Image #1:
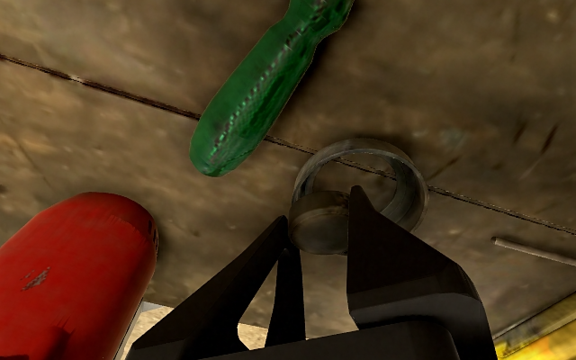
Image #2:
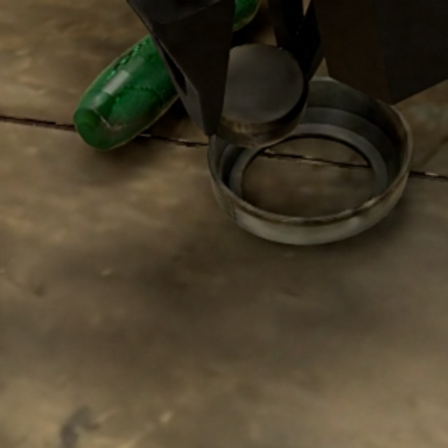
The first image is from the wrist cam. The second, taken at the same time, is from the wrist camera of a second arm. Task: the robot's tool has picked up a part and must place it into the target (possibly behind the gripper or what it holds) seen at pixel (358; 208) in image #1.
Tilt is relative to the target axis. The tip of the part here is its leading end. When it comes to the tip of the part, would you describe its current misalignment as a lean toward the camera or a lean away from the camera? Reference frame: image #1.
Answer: Toward
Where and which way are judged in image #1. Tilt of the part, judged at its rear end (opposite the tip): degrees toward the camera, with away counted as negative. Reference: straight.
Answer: -13.2°
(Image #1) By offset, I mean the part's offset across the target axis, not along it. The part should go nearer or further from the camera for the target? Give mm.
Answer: Further, 9.7 mm.
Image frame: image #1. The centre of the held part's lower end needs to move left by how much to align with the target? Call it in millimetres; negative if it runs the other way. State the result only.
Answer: -15.0
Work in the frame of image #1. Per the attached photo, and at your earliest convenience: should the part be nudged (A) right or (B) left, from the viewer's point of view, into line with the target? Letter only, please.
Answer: A
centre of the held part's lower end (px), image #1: x=325, y=214
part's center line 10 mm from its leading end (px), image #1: x=327, y=234
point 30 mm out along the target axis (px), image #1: x=369, y=256
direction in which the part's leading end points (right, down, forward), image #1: [-0.02, -0.72, 0.69]
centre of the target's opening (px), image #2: x=308, y=145
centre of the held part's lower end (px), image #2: x=253, y=104
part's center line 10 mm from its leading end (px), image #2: x=255, y=85
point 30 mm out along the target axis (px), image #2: x=311, y=70
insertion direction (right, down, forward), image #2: [0.20, 0.53, 0.83]
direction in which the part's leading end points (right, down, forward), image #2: [0.15, 0.33, 0.93]
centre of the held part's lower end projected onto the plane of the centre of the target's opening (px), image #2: x=253, y=135
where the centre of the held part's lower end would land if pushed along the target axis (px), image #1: x=323, y=196
